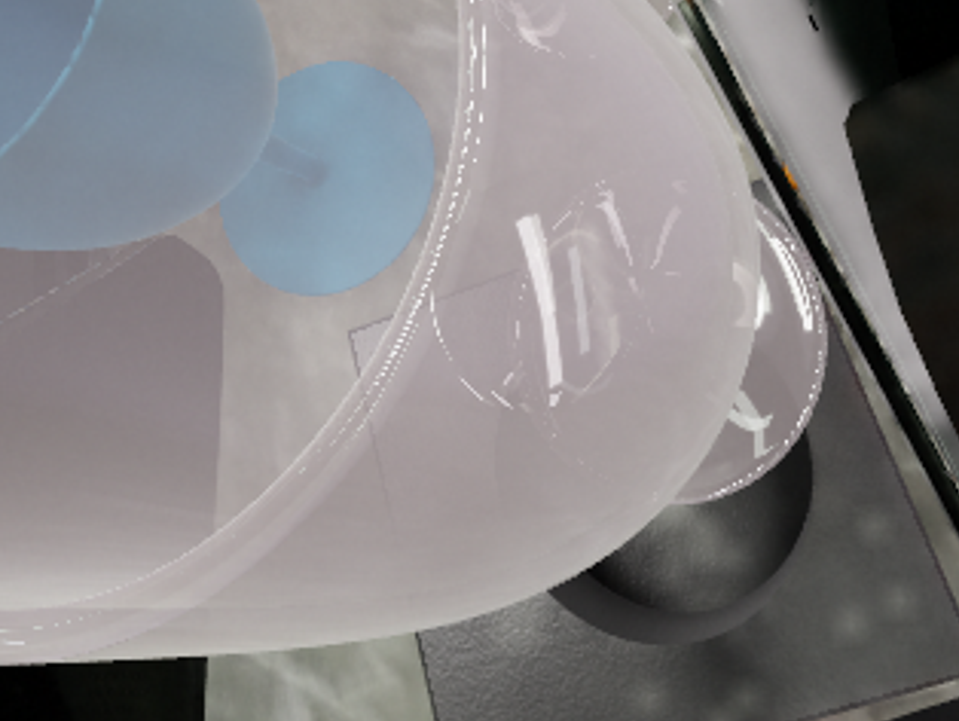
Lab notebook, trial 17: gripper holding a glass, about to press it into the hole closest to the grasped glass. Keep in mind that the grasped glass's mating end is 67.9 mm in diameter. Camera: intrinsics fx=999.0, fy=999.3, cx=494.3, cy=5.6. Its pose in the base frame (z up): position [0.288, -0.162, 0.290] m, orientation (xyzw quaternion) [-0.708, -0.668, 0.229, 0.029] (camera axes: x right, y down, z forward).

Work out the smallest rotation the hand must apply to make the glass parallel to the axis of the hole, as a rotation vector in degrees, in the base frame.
[-5, 1, 0]
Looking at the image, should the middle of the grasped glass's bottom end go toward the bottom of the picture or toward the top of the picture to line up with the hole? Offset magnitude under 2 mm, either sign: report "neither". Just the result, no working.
Down
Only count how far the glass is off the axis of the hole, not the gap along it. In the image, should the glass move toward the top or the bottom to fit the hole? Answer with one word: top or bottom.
bottom
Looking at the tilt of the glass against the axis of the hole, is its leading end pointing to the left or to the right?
Right
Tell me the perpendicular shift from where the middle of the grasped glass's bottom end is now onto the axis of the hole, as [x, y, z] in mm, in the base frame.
[26.9, -6.7, 0.0]
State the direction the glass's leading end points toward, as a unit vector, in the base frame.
[0.02, 0.08, -1.00]
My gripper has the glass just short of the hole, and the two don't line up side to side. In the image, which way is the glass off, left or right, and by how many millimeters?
Right, 6.6 mm
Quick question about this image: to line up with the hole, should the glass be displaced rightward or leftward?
It should be displaced leftward.
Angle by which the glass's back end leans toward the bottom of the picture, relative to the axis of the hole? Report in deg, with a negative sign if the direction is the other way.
-1
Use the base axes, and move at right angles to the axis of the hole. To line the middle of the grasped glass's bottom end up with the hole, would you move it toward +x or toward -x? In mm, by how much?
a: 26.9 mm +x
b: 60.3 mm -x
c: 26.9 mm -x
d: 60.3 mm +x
a
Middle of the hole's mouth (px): [646, 460]
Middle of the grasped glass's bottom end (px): [659, 326]
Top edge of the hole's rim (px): [638, 296]
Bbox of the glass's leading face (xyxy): [511, 169, 827, 503]
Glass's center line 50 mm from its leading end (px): [594, 302]
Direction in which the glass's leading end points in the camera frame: [0.37, 0.36, 0.86]
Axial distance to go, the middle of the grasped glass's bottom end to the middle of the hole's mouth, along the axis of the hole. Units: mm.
Hard to tell when looking along the axis: roughly 0 to 26 mm. A look from the side would help.
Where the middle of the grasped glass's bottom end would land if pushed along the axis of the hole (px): [669, 330]
